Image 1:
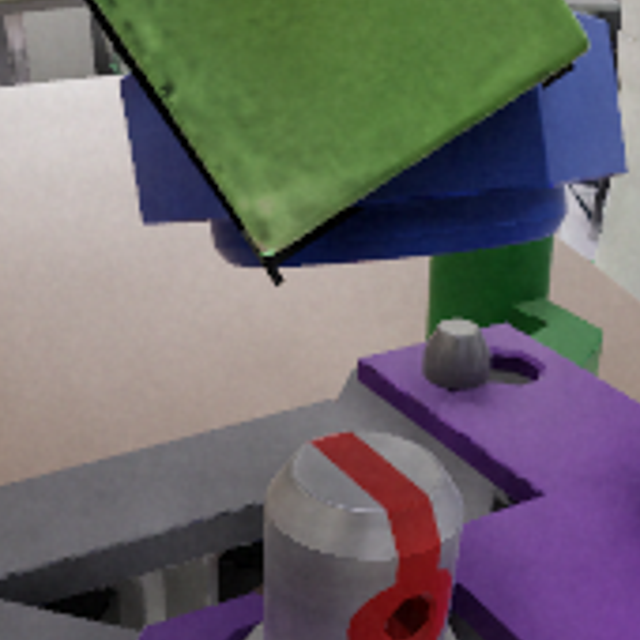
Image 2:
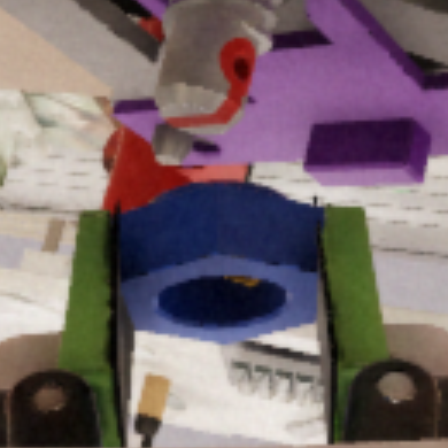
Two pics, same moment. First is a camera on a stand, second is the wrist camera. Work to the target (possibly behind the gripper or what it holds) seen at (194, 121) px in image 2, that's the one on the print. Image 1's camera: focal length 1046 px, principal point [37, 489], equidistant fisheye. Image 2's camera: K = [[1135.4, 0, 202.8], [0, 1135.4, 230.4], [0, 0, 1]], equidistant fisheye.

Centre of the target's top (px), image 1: [366, 467]
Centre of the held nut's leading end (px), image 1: [392, 245]
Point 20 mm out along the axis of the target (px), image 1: [375, 219]
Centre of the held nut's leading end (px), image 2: [219, 216]
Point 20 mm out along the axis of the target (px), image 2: [166, 228]
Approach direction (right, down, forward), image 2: [0.23, -0.93, 0.30]
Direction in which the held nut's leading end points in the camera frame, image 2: [-0.02, -0.90, 0.44]
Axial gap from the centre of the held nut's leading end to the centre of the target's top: 15.4 mm
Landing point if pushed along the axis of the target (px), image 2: [239, 133]
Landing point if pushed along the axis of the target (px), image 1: [385, 419]
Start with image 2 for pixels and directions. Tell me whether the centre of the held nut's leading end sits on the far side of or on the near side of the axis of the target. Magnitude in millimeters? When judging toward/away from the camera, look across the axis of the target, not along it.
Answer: 0.6 mm to the far side
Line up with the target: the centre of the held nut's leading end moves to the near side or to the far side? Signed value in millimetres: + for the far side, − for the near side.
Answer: -0.6
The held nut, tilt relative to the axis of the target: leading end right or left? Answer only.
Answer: Left
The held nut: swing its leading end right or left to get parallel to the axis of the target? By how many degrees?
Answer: 13.8° right
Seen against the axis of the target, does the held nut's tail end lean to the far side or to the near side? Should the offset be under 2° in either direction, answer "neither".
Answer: Near side
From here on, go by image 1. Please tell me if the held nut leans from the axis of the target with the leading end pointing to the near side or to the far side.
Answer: Near side
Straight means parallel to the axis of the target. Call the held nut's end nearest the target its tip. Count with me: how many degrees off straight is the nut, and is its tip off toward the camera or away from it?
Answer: 14.7 degrees, toward the camera.
